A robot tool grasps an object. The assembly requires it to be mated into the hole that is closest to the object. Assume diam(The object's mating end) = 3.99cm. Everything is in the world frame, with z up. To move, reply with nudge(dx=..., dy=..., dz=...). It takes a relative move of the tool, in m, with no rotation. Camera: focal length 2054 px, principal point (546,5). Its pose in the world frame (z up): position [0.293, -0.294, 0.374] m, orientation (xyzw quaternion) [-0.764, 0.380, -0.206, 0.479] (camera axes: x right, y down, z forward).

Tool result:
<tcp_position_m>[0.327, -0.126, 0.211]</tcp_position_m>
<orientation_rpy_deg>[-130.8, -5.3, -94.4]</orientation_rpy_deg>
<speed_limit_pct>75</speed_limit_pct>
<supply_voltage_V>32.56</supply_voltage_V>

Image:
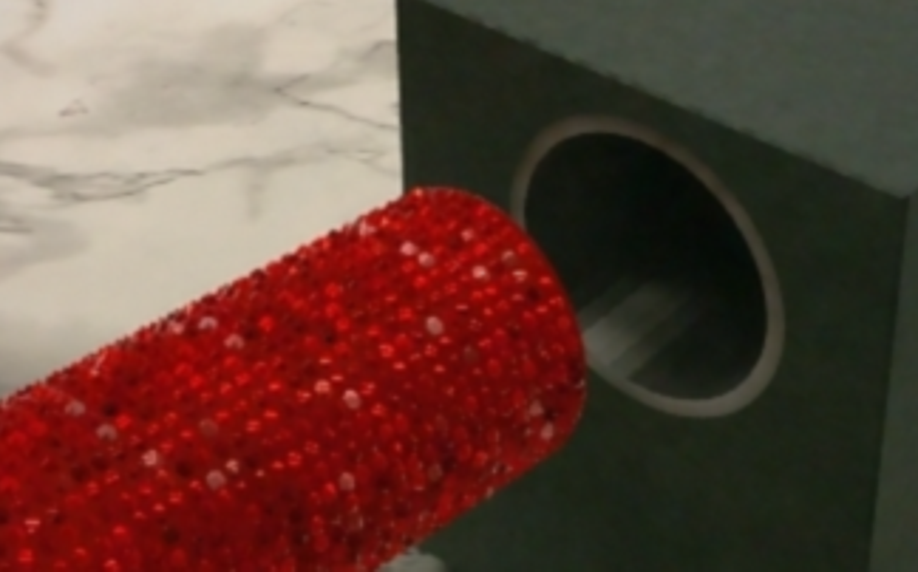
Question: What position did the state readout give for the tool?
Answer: [0.327, -0.126, 0.211]
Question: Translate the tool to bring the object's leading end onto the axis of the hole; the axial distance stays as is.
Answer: nudge(dx=0.000, dy=-0.007, dz=-0.003)
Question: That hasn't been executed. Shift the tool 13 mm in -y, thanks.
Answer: nudge(dx=0.000, dy=-0.013, dz=0.000)
